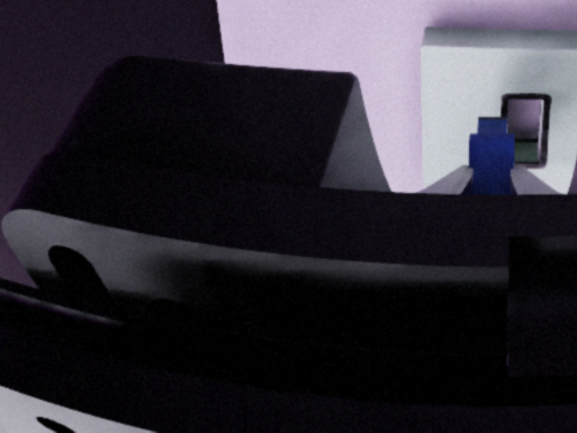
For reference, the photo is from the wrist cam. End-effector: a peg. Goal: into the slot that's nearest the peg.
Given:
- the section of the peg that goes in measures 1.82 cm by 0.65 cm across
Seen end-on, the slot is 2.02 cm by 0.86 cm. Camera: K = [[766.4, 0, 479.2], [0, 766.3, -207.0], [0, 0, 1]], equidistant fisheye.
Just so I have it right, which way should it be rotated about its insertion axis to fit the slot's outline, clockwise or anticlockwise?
Clockwise
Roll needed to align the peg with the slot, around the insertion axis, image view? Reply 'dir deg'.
cw 2.3
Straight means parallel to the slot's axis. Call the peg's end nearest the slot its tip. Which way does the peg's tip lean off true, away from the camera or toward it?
Away
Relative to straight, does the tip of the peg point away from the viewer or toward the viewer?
away
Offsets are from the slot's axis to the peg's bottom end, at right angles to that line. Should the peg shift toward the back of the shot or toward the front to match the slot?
Toward the back
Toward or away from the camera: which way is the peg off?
Toward the camera
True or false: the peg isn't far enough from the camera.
True
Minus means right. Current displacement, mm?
7.2 mm
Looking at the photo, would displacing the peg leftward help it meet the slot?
No
